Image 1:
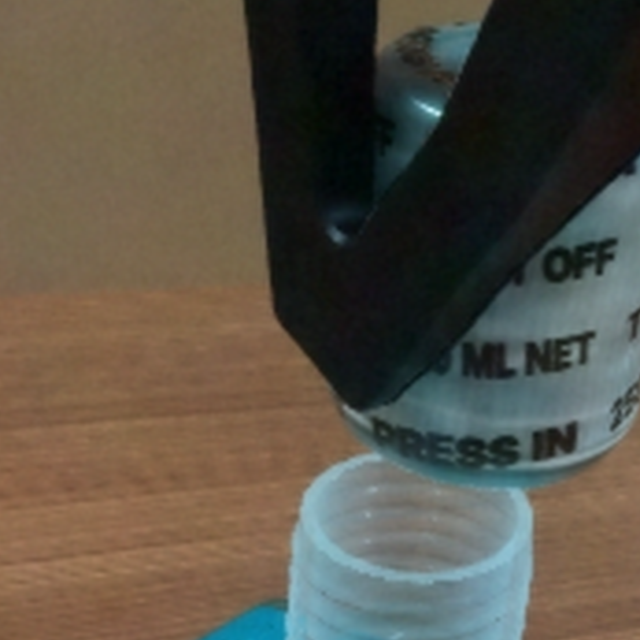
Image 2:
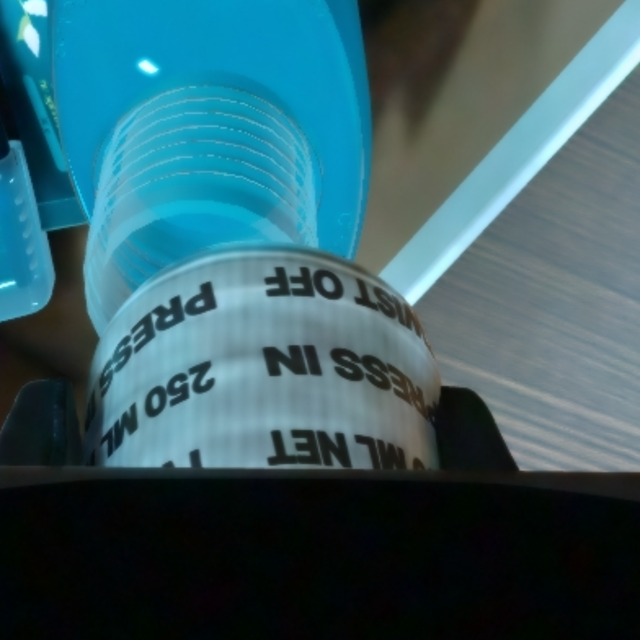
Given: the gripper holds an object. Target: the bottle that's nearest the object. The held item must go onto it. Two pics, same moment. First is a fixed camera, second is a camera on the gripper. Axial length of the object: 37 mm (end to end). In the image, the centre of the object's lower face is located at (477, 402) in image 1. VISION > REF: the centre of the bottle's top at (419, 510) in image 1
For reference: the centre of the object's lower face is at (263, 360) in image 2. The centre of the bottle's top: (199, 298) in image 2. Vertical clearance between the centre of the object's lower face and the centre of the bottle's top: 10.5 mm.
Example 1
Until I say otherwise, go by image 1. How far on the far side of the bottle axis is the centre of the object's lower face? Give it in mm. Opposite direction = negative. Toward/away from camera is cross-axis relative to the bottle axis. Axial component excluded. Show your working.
Image 1: leading end at (477, 402), bottle at (419, 510)
Image 2: leading end at (263, 360), bottle at (199, 298)
Let g be the gap along the axis, d the offset away from image 1's camera, and s the offset to the right in image 1
s ≈ 4.6 mm
In image 1 it looks 11.2 mm out along the axis: 0.83 g + 0.56 d - 0.01 s = 11.2
In image 2 it looks 5.5 mm out along the axis: 0.58 g - 0.64 d + 0.51 s = 5.5
Solving: g = 10.5 mm, d = 4.6 mm
=> 4.6

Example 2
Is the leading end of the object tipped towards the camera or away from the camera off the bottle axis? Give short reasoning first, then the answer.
Leading end at (477, 402)
10 mm back along its center line: (493, 319)
If it were straight, that would be at (487, 315)
The difference has a component of 2.3 px towards the camera
At about 4.45 px/mm, that's 2.3 / 4.45 = 0.5 mm
Its back end leans asin(0.5 / 10) = 3° that way, so its leading end points away from the camera
=> Away

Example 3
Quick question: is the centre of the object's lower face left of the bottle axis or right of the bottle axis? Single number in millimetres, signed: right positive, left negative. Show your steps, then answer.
Leading end at (477, 402), bottle at (419, 510)
Gap along the axis ≈ 10.5 mm
Pushed straight on, it lands at (466, 489)
Its miss has a component of 44.8 px right
Scale that way ≈ 9.67 px/mm
Offset = 44.8 / 9.67 = 4.6 mm
=> 4.6

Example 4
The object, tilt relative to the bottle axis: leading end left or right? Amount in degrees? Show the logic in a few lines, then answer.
Leading end at (477, 402)
10 mm back along its center line: (493, 319)
If it were straight, that would be at (487, 315)
The difference has a component of 6.5 px right
At about 9.97 px/mm, that's 6.5 / 9.97 = 0.7 mm
Its back end leans asin(0.7 / 10) = 4° that way, so its leading end points left
=> Left, 4 degrees
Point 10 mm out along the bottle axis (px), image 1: (428, 426)
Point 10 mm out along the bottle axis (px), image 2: (195, 357)
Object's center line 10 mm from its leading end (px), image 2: (263, 433)
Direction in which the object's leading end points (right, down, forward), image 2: [0.00, -0.67, 0.75]
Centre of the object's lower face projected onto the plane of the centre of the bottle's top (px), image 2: (263, 298)

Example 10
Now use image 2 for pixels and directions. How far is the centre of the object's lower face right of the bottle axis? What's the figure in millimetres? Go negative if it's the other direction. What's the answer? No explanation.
6.5

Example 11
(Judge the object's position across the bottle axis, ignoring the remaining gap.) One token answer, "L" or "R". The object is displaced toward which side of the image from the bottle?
R
